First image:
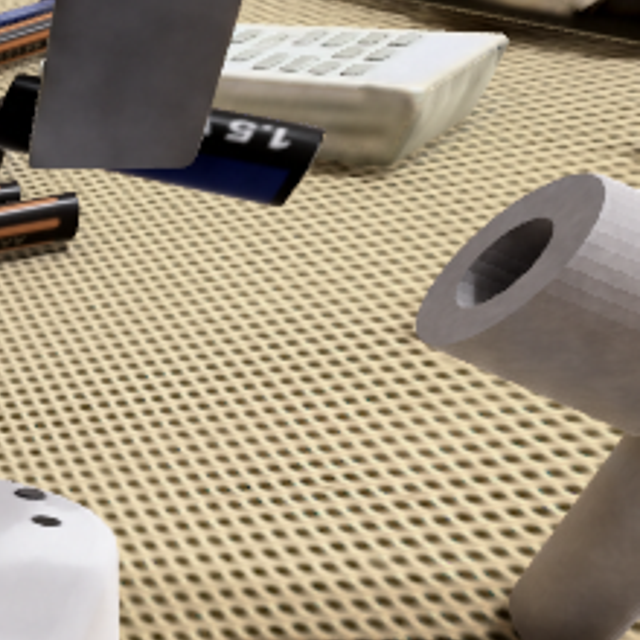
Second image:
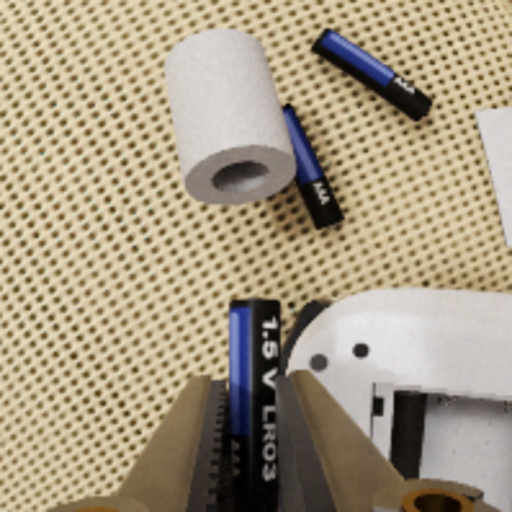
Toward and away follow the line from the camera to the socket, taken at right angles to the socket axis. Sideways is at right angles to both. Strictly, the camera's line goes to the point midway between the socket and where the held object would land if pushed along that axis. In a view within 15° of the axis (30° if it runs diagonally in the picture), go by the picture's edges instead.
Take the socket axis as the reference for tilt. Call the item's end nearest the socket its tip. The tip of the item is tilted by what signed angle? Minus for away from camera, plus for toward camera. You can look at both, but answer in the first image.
+14°
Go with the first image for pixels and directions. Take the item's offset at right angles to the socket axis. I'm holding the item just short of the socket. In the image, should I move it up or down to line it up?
down
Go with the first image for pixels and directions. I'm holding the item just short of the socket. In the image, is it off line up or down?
up
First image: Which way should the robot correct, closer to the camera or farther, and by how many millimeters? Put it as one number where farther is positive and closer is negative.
-2.1 mm
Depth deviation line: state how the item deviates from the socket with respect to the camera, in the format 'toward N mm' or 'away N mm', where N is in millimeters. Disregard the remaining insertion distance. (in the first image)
away 2.1 mm
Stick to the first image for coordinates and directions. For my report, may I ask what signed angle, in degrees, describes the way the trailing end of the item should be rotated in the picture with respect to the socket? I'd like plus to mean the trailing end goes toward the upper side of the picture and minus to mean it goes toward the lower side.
+11°
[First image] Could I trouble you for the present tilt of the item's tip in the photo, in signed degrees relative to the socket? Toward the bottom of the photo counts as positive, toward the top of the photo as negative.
-11°
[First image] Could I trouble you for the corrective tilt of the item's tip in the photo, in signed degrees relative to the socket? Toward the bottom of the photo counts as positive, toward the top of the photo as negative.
+11°
